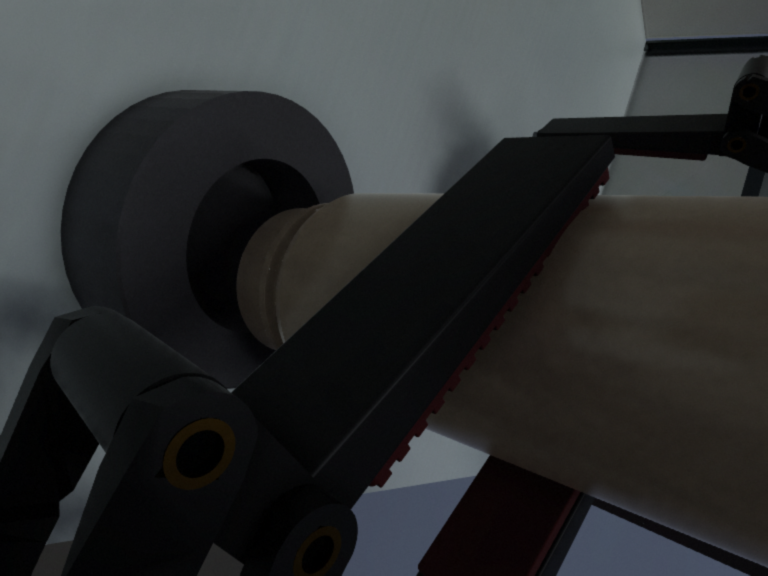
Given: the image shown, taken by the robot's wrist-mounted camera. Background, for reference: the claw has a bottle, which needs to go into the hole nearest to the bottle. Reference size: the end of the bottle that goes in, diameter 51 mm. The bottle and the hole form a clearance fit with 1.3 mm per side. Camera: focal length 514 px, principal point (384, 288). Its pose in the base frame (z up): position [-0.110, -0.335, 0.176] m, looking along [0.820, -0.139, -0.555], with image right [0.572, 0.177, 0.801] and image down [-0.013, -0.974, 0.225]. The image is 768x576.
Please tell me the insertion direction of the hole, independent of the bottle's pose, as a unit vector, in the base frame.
[0.00, 0.00, -1.00]

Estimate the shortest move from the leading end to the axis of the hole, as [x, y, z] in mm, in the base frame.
[-13.0, 9.3, 0.0]

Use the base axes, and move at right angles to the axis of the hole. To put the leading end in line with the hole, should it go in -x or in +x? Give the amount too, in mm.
-x, 13.0 mm

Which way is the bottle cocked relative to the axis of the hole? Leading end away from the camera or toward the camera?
away

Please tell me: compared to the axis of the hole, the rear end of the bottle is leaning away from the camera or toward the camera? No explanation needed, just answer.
toward

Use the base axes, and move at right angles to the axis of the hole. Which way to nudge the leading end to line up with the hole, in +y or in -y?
+y

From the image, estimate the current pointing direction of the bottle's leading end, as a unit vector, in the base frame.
[0.14, -0.09, -0.99]

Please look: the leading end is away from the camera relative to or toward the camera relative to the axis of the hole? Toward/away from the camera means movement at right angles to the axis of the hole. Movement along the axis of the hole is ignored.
away

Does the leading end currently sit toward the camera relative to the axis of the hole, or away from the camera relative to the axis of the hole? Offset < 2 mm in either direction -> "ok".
away

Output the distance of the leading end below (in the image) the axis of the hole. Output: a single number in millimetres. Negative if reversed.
6.8

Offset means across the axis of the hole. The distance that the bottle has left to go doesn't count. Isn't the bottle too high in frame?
No

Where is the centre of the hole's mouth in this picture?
(264, 248)

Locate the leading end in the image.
(300, 281)

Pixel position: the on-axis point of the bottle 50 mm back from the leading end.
(418, 304)

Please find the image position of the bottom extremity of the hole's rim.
(239, 332)

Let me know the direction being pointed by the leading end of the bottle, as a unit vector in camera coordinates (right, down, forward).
[-0.73, -0.13, 0.68]

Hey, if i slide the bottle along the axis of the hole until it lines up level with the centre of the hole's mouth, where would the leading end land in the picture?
(290, 278)

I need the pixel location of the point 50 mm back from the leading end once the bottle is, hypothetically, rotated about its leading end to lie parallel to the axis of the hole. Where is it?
(430, 321)

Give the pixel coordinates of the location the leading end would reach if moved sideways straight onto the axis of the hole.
(274, 251)
